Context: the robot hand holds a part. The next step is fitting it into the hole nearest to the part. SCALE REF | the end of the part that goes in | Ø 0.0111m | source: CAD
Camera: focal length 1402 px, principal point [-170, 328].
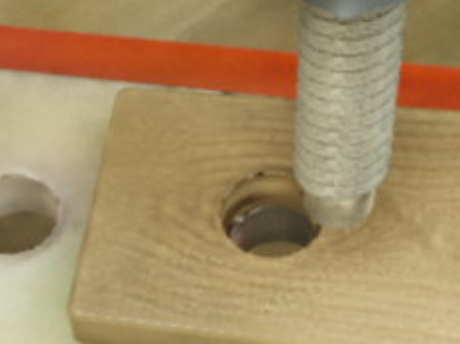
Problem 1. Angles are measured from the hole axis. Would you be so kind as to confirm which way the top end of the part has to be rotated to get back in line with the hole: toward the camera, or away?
Toward
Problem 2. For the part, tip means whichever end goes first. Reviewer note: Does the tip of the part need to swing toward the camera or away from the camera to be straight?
The tip needs to swing 8° away from the camera.
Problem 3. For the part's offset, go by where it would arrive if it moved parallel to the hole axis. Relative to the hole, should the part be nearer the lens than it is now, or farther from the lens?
Farther
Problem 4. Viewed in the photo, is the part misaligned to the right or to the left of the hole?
Right
